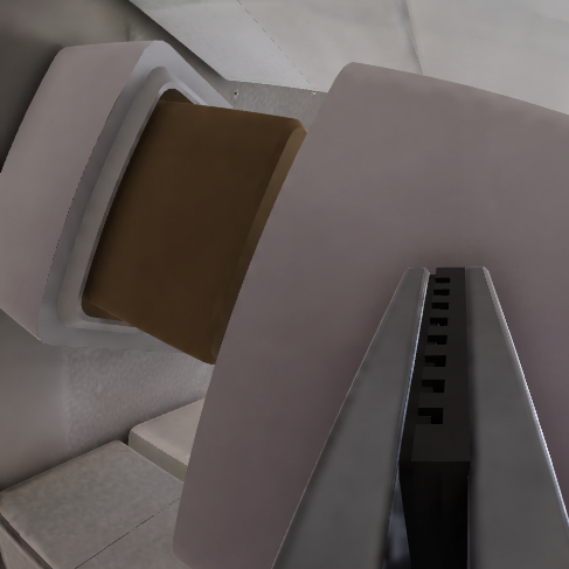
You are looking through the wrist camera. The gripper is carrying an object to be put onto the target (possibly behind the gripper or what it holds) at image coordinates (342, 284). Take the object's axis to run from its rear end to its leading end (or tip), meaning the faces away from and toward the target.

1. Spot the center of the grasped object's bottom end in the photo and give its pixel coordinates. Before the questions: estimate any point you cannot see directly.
[377, 341]

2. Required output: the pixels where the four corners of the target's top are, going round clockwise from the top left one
[297, 114], [404, 250], [366, 363], [203, 364]

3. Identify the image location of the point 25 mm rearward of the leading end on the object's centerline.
[432, 362]

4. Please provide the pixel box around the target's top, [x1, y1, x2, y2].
[203, 114, 404, 364]

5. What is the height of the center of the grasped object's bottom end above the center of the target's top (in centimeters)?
3.17

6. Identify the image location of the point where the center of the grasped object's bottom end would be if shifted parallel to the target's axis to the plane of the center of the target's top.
[311, 317]

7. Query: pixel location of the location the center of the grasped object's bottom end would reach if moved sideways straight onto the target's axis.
[402, 304]

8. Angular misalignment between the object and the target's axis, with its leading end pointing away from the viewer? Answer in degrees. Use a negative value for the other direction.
0

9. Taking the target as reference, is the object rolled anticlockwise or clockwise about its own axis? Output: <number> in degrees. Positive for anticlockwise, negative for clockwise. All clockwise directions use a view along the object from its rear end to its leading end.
0

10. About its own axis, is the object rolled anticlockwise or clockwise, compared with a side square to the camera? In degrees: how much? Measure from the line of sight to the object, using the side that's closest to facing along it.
3° anticlockwise

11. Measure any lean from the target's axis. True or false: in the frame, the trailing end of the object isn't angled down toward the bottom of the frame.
False

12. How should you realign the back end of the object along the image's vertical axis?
Tilt it up

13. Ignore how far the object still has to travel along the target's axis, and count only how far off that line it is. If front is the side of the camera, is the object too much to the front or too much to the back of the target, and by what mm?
Too much to the front, 22.8 mm.

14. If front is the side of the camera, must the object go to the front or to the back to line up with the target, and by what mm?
To the back, 22.8 mm.
